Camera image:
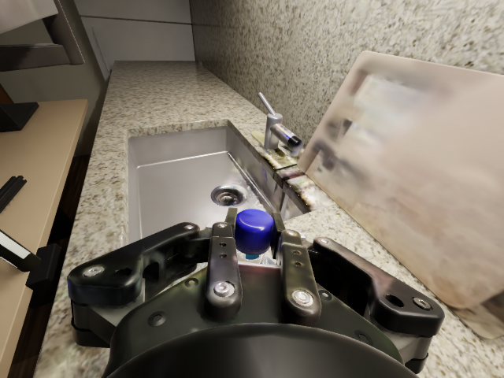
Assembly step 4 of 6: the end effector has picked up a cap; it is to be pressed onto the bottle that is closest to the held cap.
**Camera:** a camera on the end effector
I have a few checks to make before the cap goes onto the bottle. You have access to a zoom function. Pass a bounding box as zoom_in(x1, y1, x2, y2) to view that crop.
zoom_in(210, 200, 310, 300)
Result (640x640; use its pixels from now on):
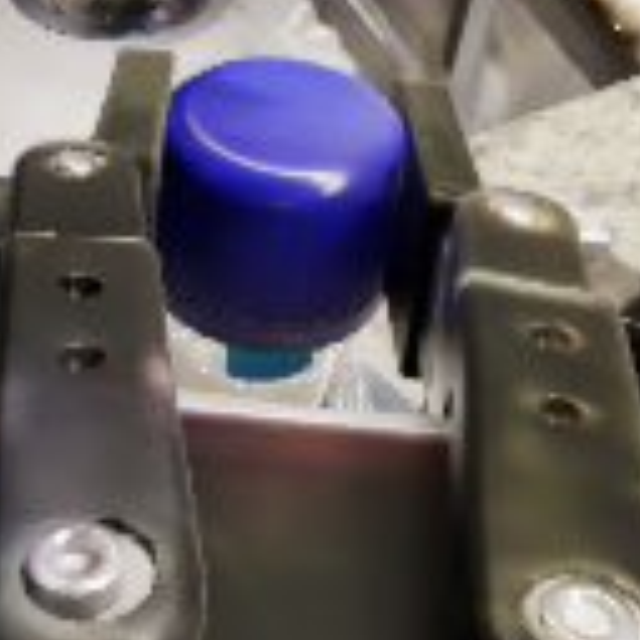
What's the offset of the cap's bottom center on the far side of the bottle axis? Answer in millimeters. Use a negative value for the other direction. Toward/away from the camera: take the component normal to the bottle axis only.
1.8
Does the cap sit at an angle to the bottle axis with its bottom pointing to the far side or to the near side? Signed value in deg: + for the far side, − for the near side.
-16
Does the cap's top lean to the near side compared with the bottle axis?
No
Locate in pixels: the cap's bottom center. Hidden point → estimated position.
(267, 265)
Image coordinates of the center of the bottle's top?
(257, 303)
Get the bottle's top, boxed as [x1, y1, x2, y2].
[158, 220, 355, 396]
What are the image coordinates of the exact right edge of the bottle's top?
(355, 316)
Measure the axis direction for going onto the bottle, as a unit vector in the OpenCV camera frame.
[-0.07, 0.75, 0.66]
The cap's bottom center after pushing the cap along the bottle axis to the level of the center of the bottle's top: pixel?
(264, 292)
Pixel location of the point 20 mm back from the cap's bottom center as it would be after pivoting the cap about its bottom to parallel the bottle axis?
(279, 167)
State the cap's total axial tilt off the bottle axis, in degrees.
16°
